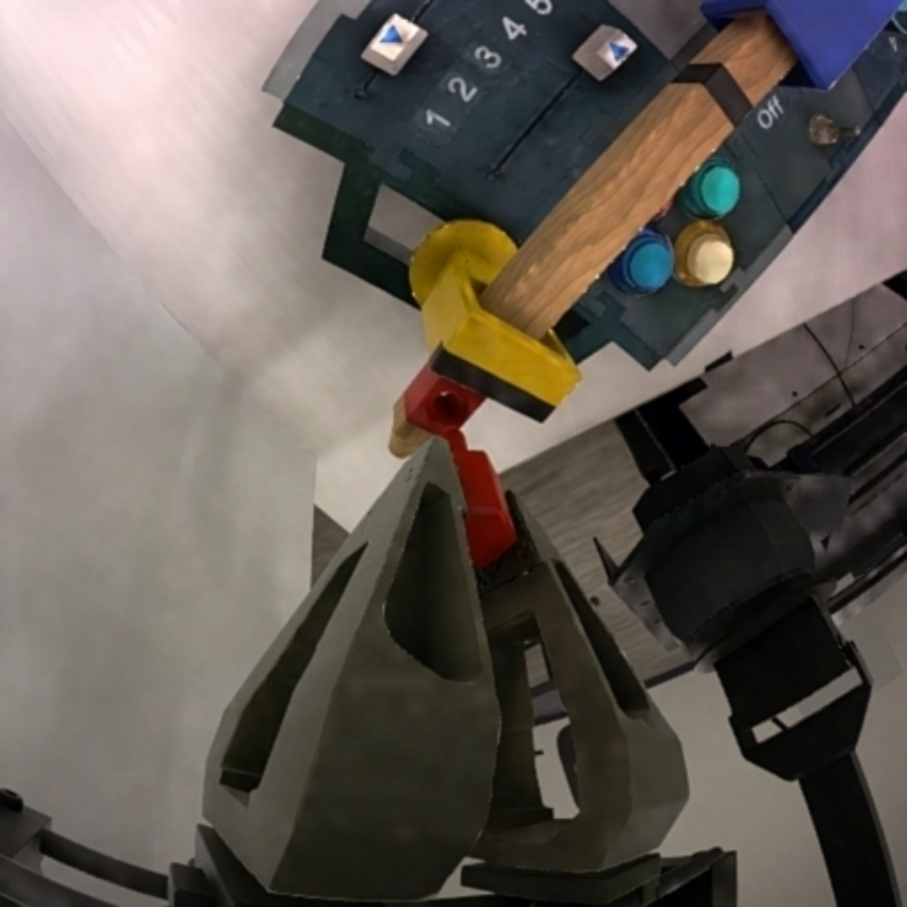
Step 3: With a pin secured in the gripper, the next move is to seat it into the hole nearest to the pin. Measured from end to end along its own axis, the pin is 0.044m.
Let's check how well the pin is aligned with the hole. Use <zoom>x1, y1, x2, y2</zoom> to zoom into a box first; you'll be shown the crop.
<zoom>340, 360, 520, 540</zoom>
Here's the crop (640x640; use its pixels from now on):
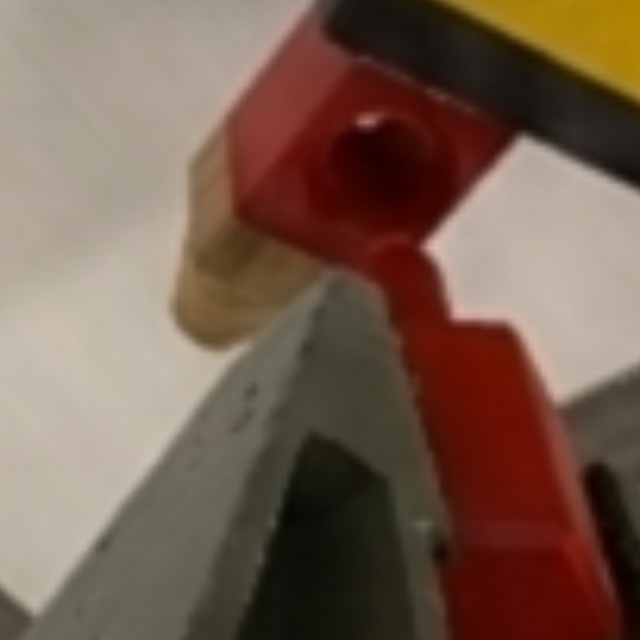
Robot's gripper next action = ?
Tilt the pin's rear end 8.3 degrees further from the camera, pivoting on its leading end. Shift the pin 2.8 mm nearer to the camera. Then slide it straight in.
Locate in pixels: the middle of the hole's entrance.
[381, 175]
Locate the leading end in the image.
[391, 250]
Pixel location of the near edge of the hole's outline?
[370, 117]
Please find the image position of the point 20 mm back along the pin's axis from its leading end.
[419, 398]
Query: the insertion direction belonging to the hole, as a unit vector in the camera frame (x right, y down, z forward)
[-0.12, -0.67, 0.74]
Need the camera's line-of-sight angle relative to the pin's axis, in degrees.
31.2
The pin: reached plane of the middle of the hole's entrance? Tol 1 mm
No
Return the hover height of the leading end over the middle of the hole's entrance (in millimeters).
6.3
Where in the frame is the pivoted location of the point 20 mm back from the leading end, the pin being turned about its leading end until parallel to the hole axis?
[424, 429]
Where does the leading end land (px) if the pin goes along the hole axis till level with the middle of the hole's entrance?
[383, 202]
